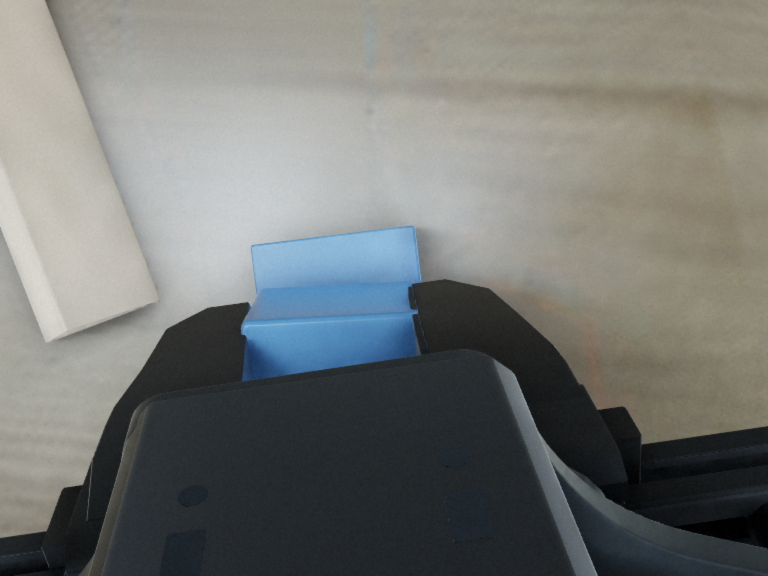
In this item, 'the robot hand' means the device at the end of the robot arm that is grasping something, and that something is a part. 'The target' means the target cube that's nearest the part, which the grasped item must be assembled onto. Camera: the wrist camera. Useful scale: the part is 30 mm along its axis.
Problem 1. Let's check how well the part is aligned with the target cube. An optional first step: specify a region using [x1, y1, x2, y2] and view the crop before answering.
[130, 166, 540, 576]
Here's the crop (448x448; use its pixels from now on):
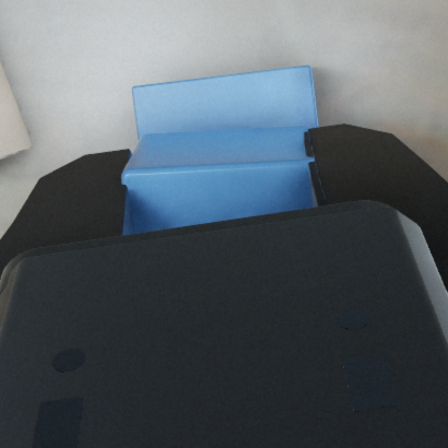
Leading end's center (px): [231, 217]
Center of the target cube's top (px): [231, 168]
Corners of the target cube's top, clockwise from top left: [130, 85], [311, 63], [333, 250], [154, 270]
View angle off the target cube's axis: 7 deg
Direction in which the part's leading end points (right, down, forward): [-0.06, -0.15, 0.99]
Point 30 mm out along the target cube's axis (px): [211, 190]
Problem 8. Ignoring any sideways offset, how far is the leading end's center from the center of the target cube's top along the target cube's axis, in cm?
Can't tell exactly when looking along the axis: about 0.00 to 1.30 cm. A look from the side would settle it.
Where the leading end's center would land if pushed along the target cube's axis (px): [233, 215]
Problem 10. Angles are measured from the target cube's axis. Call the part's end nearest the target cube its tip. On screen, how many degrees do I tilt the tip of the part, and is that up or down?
5°, down
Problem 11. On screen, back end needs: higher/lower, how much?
Higher, 5°
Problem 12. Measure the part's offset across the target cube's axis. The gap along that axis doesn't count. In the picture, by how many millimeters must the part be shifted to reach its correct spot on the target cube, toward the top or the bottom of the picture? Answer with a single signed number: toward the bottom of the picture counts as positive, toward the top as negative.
-7.6 mm
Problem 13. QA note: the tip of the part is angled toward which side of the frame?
Left
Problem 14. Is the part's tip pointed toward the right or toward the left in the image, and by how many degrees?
Toward the left, 6°
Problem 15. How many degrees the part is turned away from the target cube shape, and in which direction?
4° clockwise
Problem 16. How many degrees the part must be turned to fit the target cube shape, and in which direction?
4° counterclockwise
